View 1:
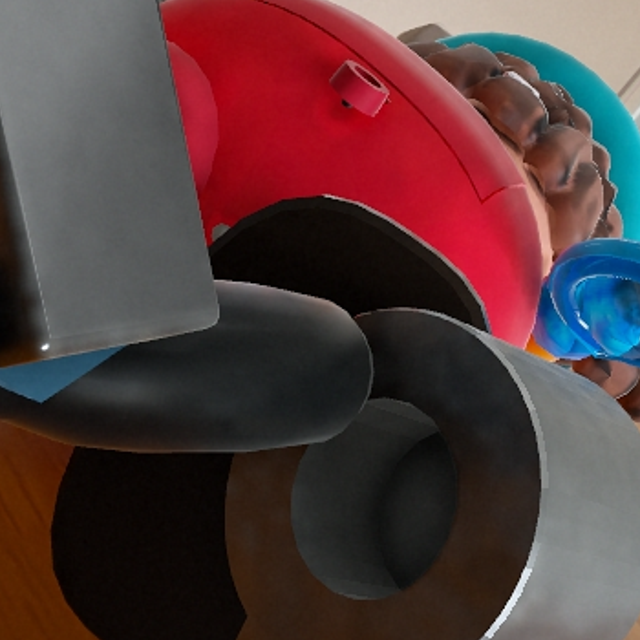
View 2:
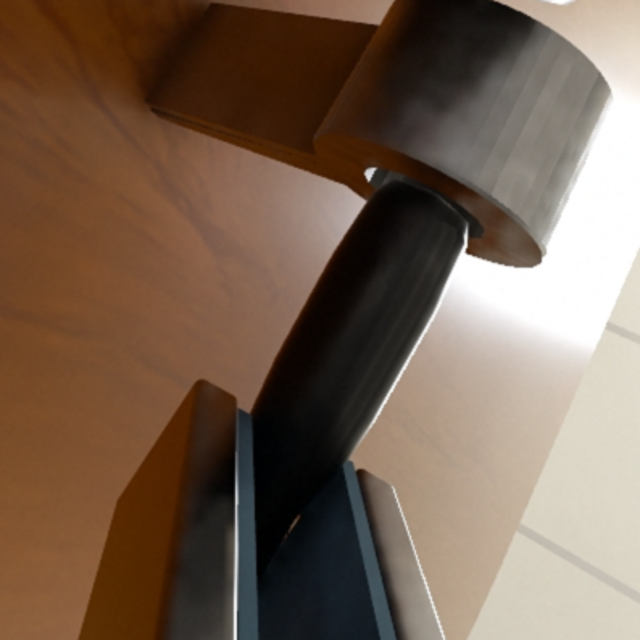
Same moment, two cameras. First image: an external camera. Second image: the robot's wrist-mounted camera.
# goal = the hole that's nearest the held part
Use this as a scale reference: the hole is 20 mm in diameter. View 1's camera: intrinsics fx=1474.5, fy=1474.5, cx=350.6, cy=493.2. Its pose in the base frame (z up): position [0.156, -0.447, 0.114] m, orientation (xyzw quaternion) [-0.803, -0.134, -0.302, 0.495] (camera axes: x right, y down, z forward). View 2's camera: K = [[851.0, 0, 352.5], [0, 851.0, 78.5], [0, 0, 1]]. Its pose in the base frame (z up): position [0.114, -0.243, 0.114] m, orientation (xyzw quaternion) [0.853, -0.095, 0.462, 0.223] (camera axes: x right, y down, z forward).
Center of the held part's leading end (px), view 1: x=330, y=371
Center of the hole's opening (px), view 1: x=370, y=498
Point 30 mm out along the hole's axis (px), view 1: x=162, y=447
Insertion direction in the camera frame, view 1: [0.59, 0.14, 0.80]
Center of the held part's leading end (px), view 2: x=433, y=193
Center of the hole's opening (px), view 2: x=423, y=203
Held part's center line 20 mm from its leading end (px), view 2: x=359, y=325
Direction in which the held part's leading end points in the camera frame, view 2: [0.50, -0.85, 0.15]
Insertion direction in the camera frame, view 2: [0.48, -0.81, 0.33]
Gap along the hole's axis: 0.15 cm
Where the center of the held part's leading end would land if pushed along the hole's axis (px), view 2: x=439, y=183
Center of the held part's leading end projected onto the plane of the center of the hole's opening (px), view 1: x=339, y=374
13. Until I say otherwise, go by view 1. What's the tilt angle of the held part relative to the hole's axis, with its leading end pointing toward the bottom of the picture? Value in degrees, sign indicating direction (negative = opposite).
-10
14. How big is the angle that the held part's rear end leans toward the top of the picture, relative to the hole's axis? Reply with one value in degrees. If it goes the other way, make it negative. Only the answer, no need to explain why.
-10
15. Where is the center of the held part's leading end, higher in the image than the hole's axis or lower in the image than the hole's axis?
Higher
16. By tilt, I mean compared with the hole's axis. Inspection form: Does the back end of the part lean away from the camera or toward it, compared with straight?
The back end leans 6° toward the camera.
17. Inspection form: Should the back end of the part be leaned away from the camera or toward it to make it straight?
The back end should be leaned 6° away from the camera.
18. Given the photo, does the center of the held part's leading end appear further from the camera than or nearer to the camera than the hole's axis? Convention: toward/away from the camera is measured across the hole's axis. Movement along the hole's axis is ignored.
Further
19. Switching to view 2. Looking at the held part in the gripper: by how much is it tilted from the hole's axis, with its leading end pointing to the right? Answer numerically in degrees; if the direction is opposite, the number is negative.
+2
